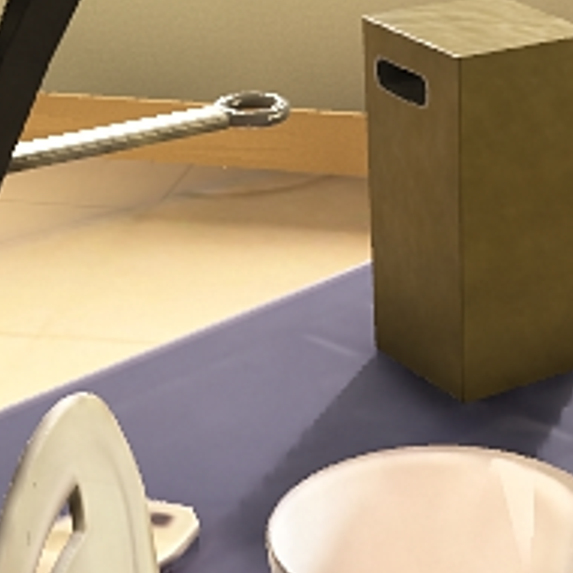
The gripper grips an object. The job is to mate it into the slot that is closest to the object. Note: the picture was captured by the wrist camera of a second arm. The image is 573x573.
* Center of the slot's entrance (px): (401, 82)
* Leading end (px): (286, 103)
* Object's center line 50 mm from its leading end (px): (86, 143)
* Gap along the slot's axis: 32 mm
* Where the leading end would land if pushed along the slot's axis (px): (401, 82)
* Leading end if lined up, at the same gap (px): (286, 104)
